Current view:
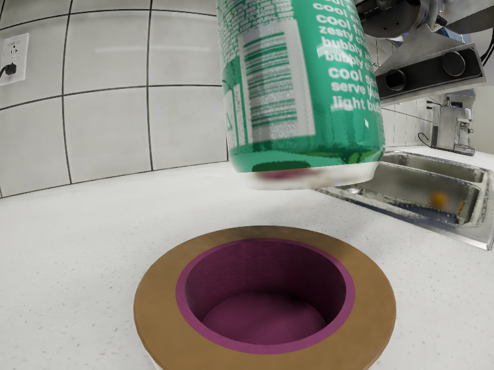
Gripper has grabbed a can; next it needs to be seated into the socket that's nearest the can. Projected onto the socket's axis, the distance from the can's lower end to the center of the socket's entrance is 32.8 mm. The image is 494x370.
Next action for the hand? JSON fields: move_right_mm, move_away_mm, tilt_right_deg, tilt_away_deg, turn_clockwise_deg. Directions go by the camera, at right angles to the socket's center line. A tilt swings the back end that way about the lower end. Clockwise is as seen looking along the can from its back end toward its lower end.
{"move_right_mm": -14.1, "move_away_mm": -16.7, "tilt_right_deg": 7, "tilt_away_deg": -10, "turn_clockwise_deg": 0}

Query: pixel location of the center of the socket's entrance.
(265, 279)

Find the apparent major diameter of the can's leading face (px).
128 px

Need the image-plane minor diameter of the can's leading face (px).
12 px

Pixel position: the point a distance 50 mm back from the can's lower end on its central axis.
(293, 54)

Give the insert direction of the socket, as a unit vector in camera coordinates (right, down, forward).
[0.01, 0.96, 0.28]

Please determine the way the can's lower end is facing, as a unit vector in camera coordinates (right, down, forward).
[0.10, 0.99, 0.10]

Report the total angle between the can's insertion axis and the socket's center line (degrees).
11.9 deg
